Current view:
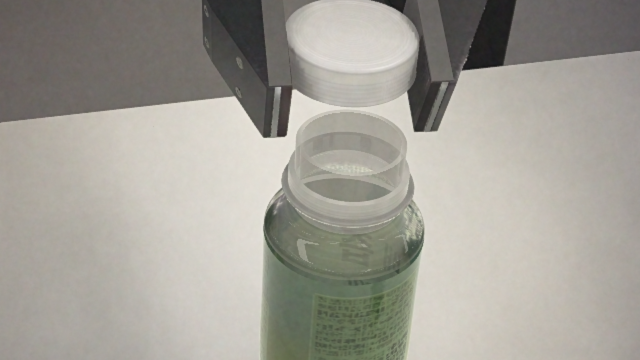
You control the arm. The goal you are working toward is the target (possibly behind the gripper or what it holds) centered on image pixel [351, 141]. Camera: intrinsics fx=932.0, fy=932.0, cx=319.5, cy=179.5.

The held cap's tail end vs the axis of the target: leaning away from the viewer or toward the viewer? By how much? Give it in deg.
toward, 3 degrees
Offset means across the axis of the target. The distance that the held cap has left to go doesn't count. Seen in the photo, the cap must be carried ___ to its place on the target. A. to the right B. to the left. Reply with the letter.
A
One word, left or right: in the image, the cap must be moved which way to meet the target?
right
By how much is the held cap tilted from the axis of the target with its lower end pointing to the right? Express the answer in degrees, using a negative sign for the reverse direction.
0
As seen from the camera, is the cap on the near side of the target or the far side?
near
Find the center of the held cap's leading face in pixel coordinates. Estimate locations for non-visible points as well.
(348, 66)
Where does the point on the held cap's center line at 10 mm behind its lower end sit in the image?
(351, 37)
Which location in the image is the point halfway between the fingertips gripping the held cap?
(356, 112)
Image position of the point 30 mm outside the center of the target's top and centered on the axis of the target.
(358, 57)
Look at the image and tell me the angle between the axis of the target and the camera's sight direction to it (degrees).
54 degrees
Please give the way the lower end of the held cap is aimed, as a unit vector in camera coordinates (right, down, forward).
[-0.05, 0.74, 0.67]
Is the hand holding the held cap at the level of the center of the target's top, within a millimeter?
no
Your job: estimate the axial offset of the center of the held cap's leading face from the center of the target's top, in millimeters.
28 mm
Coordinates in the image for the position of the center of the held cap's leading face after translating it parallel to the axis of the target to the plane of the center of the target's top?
(342, 145)
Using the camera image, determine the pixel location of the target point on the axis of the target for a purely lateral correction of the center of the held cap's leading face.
(358, 62)
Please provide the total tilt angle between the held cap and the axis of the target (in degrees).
3 degrees
